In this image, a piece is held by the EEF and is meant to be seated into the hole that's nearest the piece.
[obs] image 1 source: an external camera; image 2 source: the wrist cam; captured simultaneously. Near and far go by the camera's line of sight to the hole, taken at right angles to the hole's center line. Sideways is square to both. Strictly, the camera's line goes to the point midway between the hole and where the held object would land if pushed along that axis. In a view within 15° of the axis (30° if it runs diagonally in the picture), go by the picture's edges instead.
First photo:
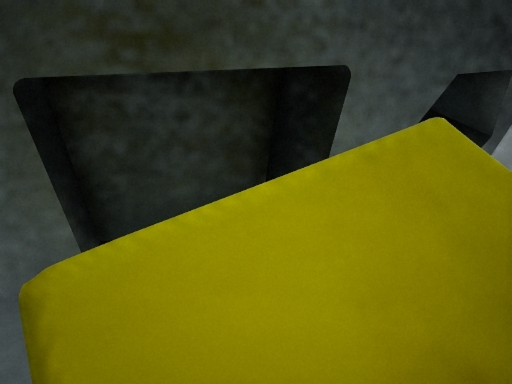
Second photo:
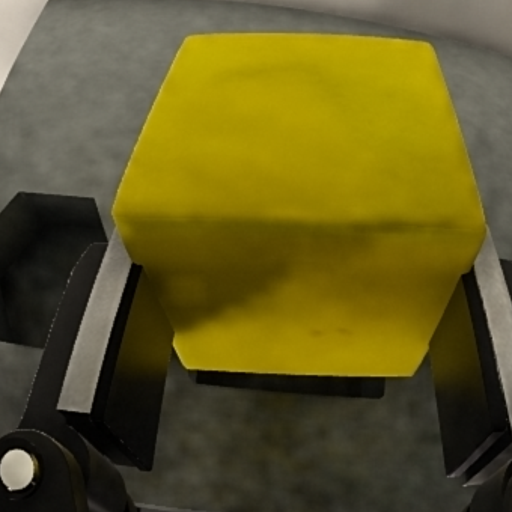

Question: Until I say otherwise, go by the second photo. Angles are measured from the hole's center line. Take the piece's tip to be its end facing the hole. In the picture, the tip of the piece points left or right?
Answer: right

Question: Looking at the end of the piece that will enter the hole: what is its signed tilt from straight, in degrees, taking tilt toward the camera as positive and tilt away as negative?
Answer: 12°
